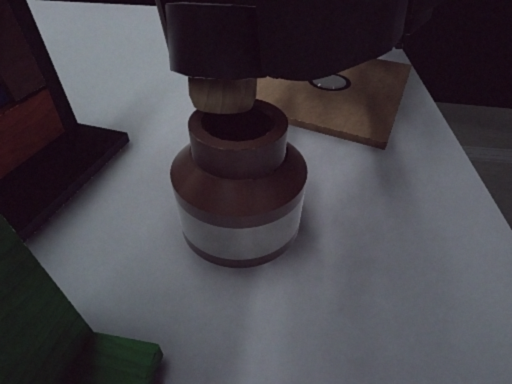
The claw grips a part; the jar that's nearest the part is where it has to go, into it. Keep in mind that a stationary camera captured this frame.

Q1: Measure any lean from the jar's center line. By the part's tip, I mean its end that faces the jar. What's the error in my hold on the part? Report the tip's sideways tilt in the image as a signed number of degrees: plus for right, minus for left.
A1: -3°
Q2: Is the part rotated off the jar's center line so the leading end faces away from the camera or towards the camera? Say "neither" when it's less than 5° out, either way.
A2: Towards
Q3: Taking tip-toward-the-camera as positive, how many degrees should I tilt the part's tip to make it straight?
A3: -15 degrees
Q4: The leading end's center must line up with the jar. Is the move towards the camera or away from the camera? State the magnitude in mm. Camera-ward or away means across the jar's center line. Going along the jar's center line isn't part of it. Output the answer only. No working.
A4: Towards, 1.8 mm
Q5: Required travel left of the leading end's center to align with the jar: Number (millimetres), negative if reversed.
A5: -5.0
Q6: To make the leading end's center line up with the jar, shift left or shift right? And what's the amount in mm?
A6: Right, 5.0 mm
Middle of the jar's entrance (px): [238, 120]
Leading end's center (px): [223, 106]
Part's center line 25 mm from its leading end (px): [222, 22]
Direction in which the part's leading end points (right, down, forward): [-0.05, 0.88, 0.47]
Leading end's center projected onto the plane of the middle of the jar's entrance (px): [223, 117]
